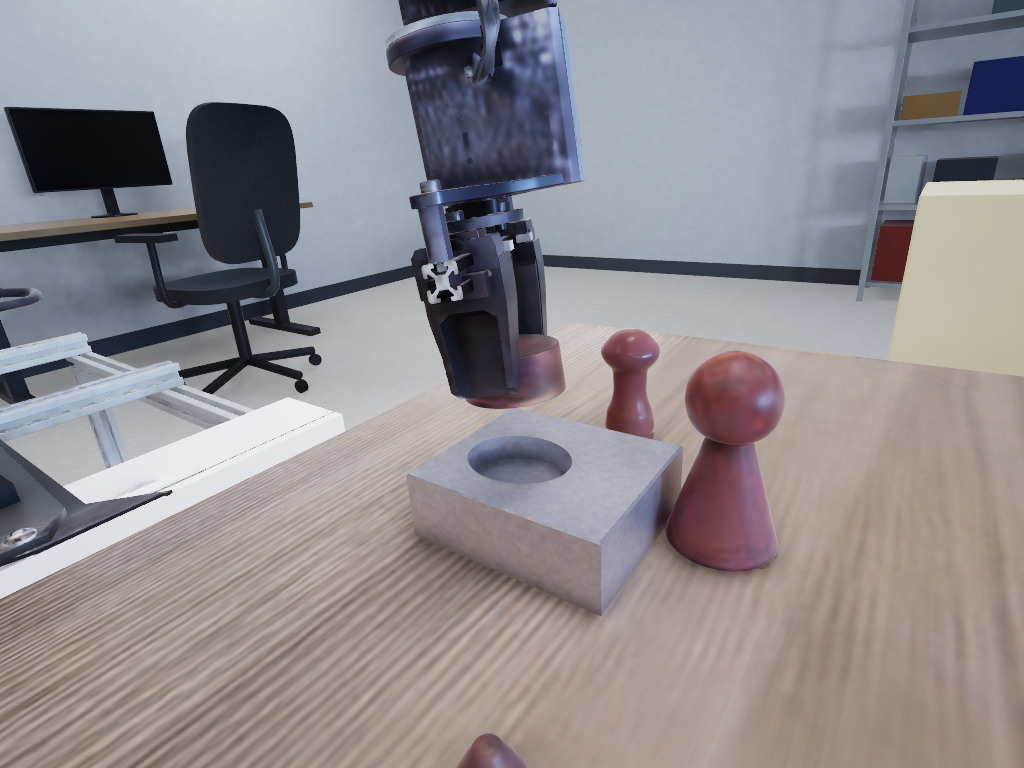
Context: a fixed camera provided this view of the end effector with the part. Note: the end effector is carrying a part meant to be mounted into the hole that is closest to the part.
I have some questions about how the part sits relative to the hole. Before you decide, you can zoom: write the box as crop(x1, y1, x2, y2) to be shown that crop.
crop(410, 320, 620, 530)
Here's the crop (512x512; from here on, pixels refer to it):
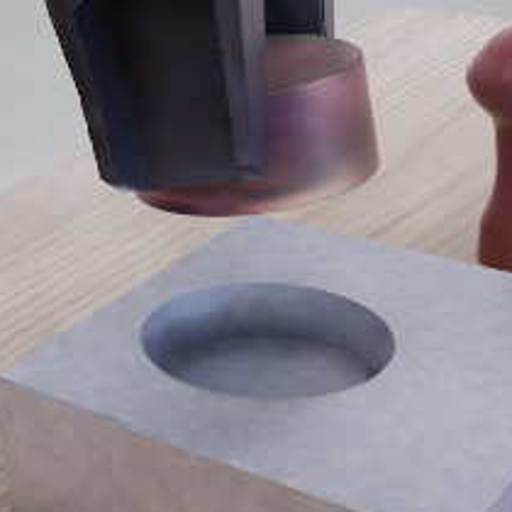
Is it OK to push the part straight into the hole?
No. Tilt the part's top 6° right and 4° towards the camera, pivoting on its leading end. Then push it straight in.
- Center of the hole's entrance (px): [265, 336]
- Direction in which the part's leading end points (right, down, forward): [0.16, 0.94, 0.30]
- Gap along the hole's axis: 28 mm
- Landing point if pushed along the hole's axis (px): [264, 335]
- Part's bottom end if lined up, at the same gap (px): [255, 177]
